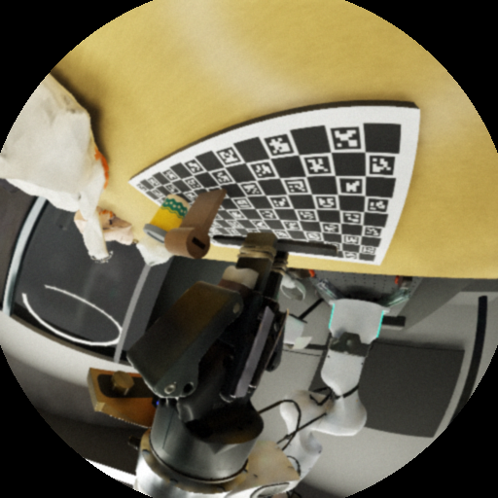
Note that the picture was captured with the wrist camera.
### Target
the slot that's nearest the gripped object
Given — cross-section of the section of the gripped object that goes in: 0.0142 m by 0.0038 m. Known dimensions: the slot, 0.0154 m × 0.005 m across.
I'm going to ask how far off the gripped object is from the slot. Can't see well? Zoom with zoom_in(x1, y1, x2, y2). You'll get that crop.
zoom_in(150, 170, 250, 270)
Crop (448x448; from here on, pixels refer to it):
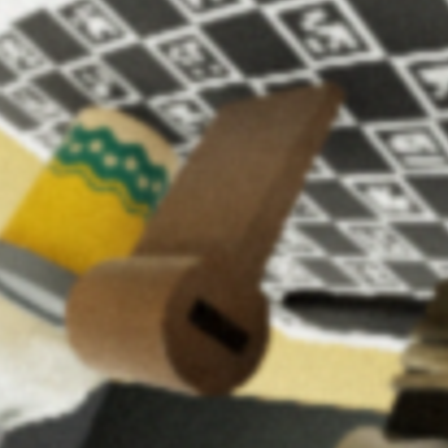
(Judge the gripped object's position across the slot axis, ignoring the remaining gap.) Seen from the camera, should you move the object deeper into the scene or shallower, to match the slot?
Shallower
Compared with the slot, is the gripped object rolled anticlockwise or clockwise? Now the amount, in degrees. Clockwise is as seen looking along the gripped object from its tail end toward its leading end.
Anticlockwise, 7.3°
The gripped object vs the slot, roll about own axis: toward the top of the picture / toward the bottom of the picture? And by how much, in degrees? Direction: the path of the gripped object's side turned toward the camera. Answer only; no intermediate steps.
Down, 7.3°
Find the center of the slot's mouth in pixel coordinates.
(219, 327)
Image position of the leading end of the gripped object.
(296, 308)
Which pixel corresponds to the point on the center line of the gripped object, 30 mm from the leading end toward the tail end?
(409, 319)
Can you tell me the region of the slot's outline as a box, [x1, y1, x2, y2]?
[185, 295, 251, 358]
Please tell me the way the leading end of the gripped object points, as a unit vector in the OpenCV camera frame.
[-0.79, -0.10, 0.61]
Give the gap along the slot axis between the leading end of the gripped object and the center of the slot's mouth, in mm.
1.4 mm
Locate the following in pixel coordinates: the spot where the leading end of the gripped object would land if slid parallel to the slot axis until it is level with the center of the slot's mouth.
(291, 308)
